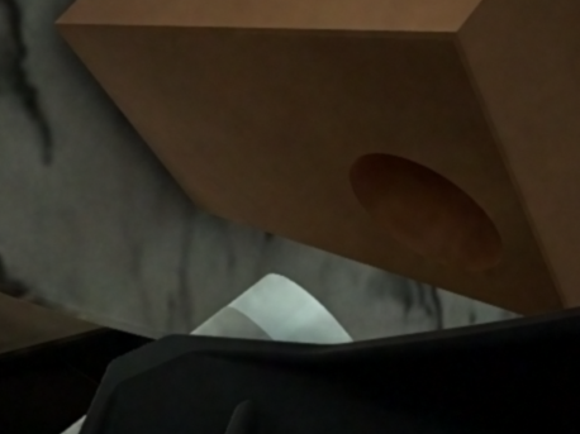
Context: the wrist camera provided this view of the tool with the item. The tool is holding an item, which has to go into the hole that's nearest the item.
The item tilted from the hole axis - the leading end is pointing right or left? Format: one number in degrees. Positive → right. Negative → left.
13
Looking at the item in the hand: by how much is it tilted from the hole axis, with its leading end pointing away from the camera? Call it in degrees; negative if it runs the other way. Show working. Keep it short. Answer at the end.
Leading end at (320, 343)
10 mm back along its center line: (273, 381)
If it were straight, that would be at (283, 391)
The difference has a component of 0.4 px closer to the camera
At about 1.14 px/mm, that's 0.4 / 1.14 = 0.4 mm
Its tail end leans asin(0.4 / 10) = 2° that way, so its leading end points farther from the camera
Final answer: 2
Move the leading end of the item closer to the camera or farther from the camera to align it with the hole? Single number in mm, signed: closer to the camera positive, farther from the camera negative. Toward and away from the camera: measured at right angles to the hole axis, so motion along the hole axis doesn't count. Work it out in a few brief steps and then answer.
Leading end at (320, 343), hole at (421, 214)
Gap along the axis ≈ 32.2 mm
Pushed straight in, it lands at (431, 197)
Its miss has a component of 19.1 px closer to the camera
Scale that way ≈ 2.66 px/mm
Offset = 19.1 / 2.66 = 7.2 mm
Final answer: -7.2
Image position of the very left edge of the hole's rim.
(350, 165)
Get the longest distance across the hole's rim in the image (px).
177 px
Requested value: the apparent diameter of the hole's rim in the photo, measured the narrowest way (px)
78 px
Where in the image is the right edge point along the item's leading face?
(379, 411)
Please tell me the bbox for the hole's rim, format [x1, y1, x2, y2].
[349, 153, 502, 270]
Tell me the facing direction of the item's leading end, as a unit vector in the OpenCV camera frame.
[0.79, -0.59, 0.20]
